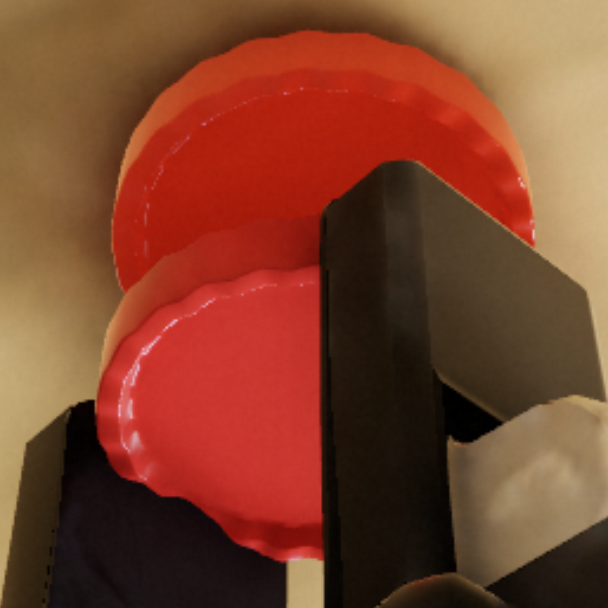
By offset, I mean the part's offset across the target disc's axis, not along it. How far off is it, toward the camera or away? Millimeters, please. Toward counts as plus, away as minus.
-8 mm
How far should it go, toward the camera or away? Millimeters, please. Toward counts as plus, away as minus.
+8 mm
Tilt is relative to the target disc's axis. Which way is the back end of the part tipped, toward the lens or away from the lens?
Away from the lens
